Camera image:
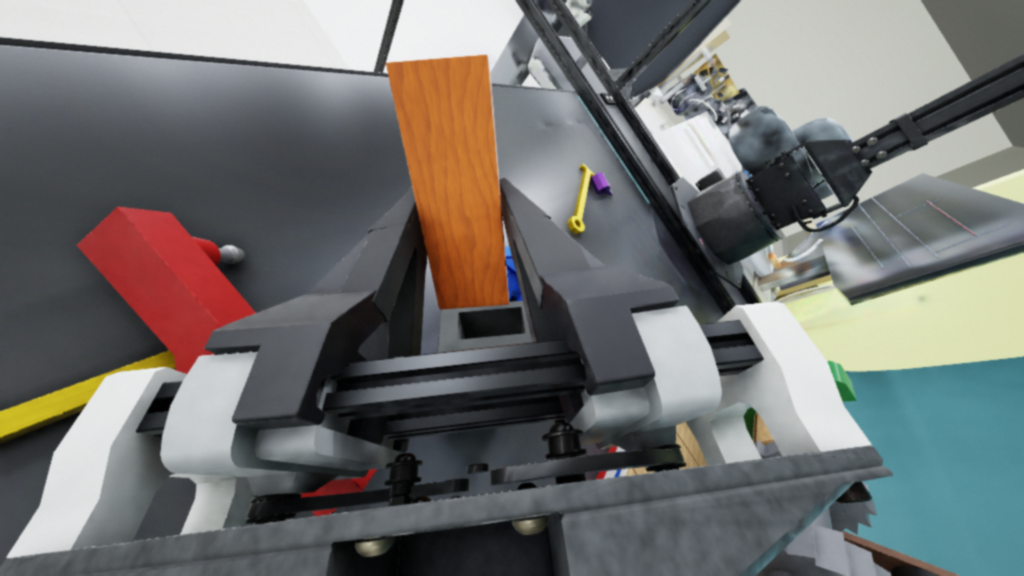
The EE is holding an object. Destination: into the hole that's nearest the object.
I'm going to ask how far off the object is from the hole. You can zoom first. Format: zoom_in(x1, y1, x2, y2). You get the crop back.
zoom_in(230, 0, 740, 510)
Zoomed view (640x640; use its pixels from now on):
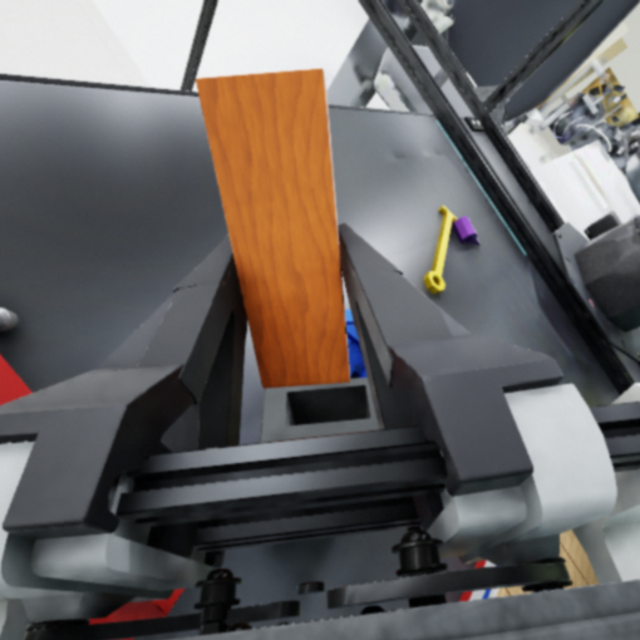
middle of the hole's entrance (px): (327,404)
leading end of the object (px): (307,379)
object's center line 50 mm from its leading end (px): (287,231)
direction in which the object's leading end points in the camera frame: [0.07, 0.90, 0.42]
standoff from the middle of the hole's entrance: 26 mm
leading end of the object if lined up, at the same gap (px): (321,361)
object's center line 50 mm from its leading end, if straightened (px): (285,252)
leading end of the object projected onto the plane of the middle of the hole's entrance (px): (315,421)
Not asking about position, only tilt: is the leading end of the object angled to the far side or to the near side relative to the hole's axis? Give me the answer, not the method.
near side
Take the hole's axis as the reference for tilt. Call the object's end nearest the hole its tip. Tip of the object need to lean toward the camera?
No
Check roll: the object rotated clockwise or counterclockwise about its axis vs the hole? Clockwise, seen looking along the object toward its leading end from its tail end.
clockwise
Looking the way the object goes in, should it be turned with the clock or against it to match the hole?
Against it
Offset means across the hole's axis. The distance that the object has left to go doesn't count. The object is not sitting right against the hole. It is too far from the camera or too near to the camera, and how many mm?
Too near to the camera, by 8 mm.
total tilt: 21 degrees
